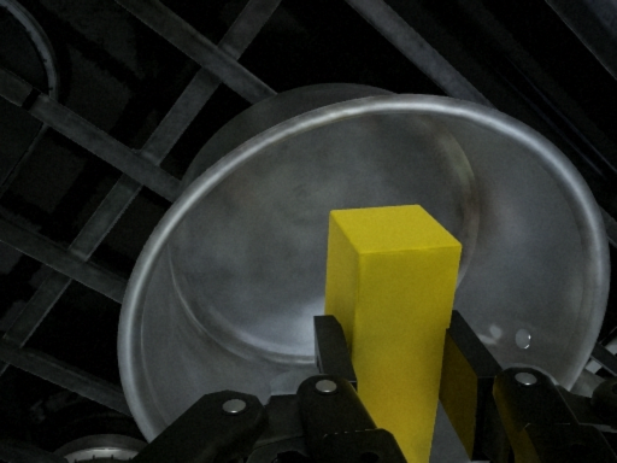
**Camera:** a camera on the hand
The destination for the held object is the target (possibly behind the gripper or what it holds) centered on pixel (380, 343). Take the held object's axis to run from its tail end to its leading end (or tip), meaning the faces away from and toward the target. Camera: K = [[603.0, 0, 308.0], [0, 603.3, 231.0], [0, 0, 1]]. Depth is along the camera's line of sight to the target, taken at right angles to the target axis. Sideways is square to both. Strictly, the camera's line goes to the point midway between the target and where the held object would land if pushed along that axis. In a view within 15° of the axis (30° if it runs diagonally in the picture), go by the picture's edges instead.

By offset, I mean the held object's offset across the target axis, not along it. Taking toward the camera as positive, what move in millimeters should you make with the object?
-9.2 mm
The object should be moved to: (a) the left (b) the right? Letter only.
b
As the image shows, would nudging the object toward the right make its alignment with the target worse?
No
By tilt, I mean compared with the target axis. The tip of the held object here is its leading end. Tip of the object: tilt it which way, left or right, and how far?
3.6° to the right
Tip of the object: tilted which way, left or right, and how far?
3.6° to the left
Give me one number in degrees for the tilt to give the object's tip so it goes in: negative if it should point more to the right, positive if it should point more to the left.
-3.6°
